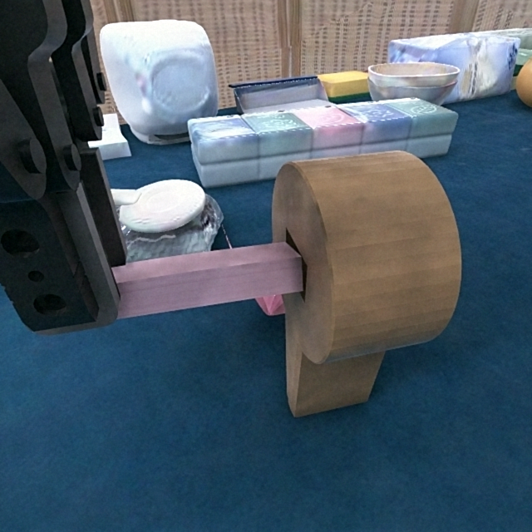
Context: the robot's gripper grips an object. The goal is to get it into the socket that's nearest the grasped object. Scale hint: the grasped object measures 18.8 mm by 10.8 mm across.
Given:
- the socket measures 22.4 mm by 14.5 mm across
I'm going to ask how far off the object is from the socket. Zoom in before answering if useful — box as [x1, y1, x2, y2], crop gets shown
[50, 90, 360, 400]
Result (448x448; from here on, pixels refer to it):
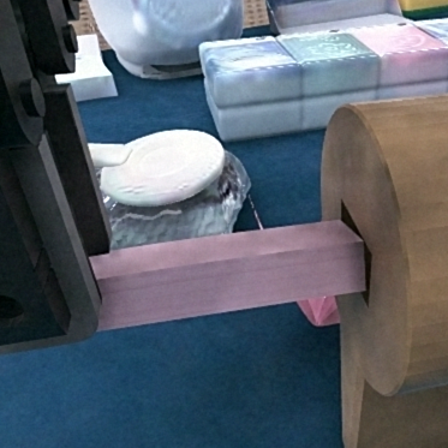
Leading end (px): (351,252)
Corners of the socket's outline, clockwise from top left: (341,198), (372,254), (368,309), (340,249)
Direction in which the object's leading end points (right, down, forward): [0.98, -0.13, 0.17]
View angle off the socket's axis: 75 degrees
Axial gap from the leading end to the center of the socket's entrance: 0.5 mm
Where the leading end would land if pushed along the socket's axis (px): (354,252)

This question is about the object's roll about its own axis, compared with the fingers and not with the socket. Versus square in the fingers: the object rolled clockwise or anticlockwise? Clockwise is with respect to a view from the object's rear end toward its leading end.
Anticlockwise

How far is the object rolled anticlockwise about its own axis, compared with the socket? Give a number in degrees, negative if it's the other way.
19

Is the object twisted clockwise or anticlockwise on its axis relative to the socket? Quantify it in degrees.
Anticlockwise, 19 degrees

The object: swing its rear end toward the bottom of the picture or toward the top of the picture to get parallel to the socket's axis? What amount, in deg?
Down, 1 degree
